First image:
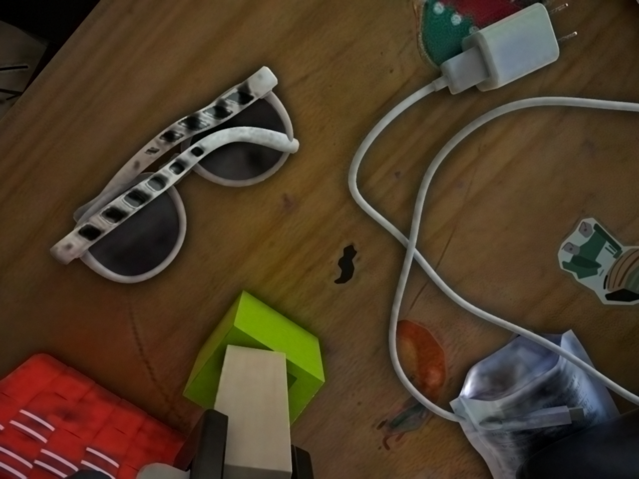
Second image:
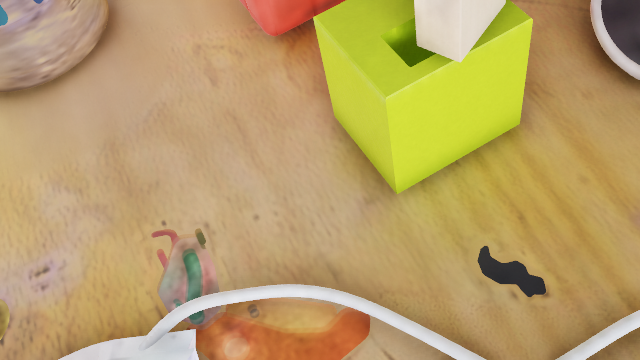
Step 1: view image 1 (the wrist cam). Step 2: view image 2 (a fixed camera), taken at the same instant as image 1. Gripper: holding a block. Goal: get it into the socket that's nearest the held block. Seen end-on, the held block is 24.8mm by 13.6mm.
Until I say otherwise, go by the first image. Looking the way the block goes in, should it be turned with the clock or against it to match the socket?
With it
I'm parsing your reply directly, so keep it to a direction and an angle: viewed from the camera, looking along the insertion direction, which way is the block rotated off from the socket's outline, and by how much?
counterclockwise 24°
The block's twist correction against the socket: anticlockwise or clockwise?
The twist correction is clockwise.
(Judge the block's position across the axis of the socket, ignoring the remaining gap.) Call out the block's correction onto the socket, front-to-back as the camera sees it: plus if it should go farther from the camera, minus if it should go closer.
+6.0 mm
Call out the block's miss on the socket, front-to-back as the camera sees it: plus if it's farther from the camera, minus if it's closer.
-6.0 mm
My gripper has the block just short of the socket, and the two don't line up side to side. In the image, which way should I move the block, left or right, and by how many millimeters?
Right, 4.2 mm
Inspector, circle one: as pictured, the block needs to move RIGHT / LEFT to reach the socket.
Right
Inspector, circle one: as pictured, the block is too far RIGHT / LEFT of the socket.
Left
